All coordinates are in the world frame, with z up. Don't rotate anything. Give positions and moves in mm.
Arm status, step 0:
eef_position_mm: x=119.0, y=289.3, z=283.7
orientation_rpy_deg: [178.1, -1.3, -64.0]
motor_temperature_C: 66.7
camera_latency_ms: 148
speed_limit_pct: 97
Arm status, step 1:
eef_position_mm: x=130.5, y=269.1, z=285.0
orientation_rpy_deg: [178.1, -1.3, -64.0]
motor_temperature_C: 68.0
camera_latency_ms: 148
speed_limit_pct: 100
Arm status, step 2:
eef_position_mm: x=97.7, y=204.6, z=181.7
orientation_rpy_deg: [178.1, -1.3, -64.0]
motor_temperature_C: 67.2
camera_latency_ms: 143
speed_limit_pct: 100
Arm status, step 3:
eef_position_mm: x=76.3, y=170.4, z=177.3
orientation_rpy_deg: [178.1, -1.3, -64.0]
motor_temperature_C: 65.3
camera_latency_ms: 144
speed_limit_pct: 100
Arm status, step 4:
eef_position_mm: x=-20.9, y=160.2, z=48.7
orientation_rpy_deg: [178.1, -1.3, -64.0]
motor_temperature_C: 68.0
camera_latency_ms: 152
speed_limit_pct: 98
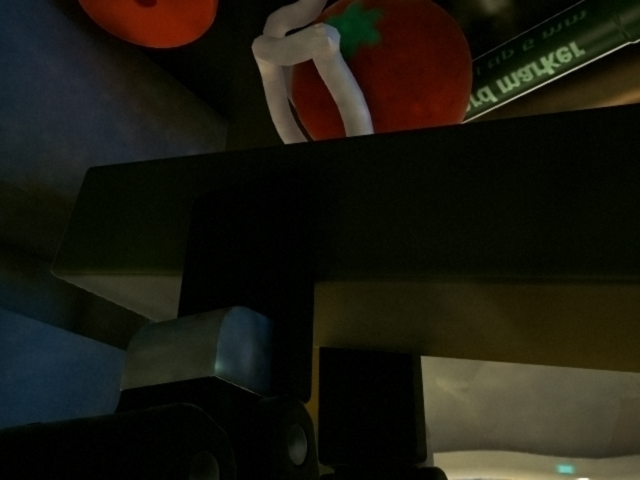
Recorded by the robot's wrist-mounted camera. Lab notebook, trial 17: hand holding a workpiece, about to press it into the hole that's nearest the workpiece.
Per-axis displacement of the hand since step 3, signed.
x=-97.2, y=-10.2, z=-128.6
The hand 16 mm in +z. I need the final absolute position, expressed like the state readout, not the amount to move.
x=-20.9, y=160.2, z=64.7
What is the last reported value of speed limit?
98%
